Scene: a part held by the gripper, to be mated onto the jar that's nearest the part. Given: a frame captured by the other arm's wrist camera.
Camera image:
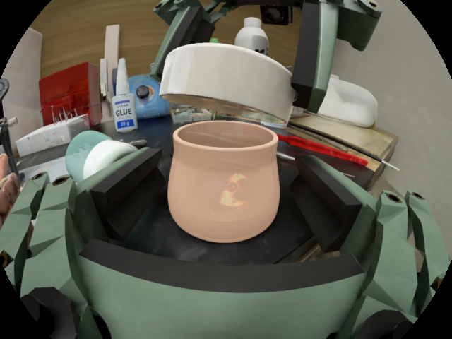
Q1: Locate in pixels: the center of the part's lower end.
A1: (223, 109)

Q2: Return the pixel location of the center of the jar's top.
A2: (225, 130)

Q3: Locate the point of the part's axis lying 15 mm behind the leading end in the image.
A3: (230, 77)

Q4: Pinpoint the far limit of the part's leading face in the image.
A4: (221, 112)

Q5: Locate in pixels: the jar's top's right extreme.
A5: (276, 133)

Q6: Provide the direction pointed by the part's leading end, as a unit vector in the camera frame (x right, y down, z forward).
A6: [-0.21, 0.94, 0.26]

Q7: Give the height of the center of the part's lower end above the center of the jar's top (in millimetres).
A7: 11 mm

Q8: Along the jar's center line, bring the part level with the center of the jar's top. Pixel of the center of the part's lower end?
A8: (222, 132)

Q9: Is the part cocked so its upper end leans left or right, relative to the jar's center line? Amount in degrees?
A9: right, 10 degrees

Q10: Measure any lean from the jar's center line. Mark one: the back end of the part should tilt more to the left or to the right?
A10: left

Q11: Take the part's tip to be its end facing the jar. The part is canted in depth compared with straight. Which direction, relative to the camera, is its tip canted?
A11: Toward the camera

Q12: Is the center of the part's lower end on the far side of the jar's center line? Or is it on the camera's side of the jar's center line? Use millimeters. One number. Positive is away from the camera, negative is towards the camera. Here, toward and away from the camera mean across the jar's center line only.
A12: -3

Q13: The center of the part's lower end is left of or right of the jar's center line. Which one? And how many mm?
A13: left, 2 mm

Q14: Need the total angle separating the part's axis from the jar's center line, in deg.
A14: 16 degrees
